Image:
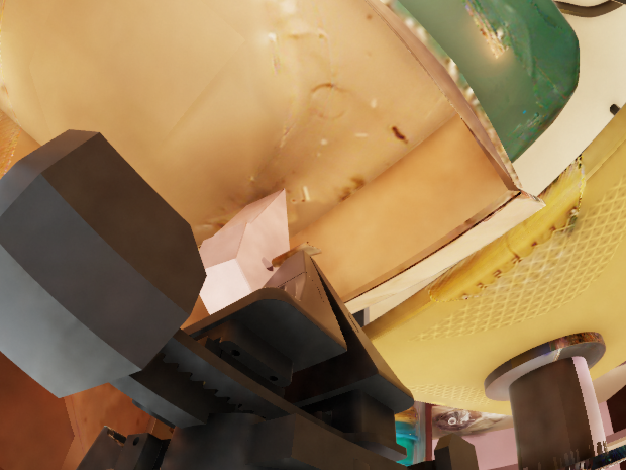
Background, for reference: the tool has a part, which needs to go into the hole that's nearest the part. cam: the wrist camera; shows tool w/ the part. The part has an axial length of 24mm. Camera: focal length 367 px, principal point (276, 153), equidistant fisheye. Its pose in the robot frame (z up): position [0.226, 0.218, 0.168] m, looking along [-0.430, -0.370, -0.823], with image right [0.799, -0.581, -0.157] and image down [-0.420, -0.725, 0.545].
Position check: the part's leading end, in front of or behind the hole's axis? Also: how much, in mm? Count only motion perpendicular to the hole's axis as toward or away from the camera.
2.7 mm behind
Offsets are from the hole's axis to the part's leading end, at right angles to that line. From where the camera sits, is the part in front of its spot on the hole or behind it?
behind
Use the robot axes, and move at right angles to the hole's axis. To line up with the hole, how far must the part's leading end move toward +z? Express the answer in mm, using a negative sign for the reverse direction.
2.0
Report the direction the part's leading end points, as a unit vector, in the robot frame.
[-0.98, 0.15, 0.15]
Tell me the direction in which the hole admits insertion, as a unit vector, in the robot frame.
[-1.00, 0.00, 0.00]
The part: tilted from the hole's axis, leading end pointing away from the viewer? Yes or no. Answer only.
No
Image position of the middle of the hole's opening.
(267, 264)
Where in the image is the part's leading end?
(272, 263)
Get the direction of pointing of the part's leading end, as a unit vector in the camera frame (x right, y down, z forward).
[-0.89, 0.39, 0.24]
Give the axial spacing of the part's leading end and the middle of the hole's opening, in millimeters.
1.1
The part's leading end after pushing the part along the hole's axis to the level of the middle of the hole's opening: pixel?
(270, 263)
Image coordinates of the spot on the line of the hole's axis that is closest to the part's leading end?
(269, 264)
